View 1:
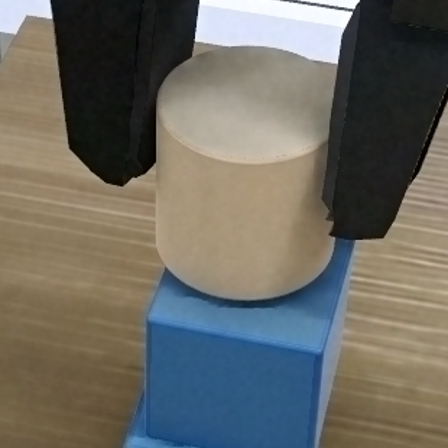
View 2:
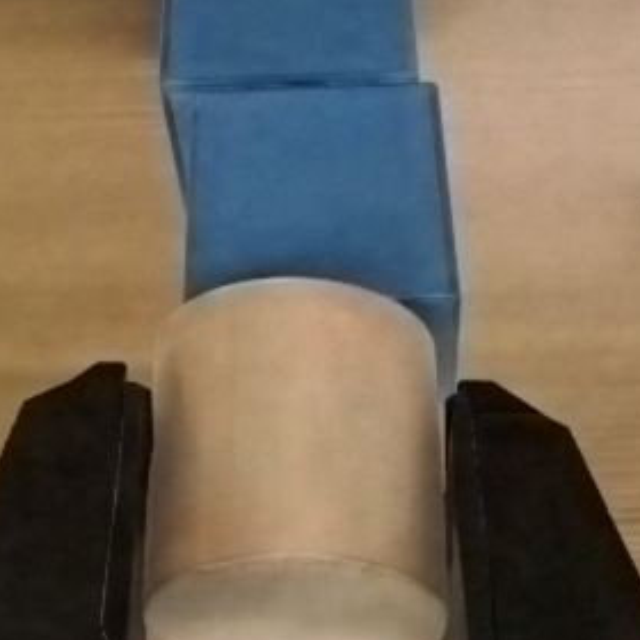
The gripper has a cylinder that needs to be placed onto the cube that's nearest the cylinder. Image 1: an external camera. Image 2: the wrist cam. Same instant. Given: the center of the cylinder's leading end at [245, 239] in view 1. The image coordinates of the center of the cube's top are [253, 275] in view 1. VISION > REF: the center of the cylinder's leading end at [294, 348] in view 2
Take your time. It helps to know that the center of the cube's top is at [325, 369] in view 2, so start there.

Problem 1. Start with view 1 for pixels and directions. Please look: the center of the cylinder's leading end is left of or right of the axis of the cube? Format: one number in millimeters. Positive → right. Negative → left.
-1.7

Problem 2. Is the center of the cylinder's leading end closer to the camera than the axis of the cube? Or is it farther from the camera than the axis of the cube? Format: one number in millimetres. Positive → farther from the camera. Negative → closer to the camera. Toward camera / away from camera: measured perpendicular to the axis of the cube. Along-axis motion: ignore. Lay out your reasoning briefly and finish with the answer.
View 1: leading end at [245, 239], cube at [253, 275]
View 2: leading end at [294, 348], cube at [325, 369]
Let g be the gap along the axis, d the offset away from view 1's camera, and s the offset to the right in view 1
s ≈ -1.7 mm
In view 1 it looks 5.8 mm out along the axis: 0.72 g + 0.7 d = 5.8
In view 2 it looks -2.1 mm out along the axis: 0.88 g - 0.47 d - 0.1 s = -2.1
Solving: g = 1.2 mm, d = 7.1 mm
Answer: 7.1

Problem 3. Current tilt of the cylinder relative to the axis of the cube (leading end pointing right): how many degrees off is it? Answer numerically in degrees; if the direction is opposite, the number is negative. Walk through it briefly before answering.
Leading end at [245, 239]
20 mm back along its center line: [248, 145]
If it were straight, that would be at [249, 145]
The difference has a component of 1.2 px left
At about 6.39 px/mm, that's 1.2 / 6.39 = 0.2 mm
Its back end leans asin(0.2 / 20) = 1° that way, so its leading end points right
Answer: 1
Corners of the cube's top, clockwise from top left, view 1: [188, 202], [357, 233], [324, 354], [143, 319]
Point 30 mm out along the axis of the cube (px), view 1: [261, 131]
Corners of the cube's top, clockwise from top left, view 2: [179, 305], [463, 298], [457, 427], [203, 432]
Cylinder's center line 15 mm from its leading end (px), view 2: [294, 483]
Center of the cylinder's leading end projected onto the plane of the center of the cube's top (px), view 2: [294, 339]
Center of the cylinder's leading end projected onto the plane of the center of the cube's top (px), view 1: [245, 244]
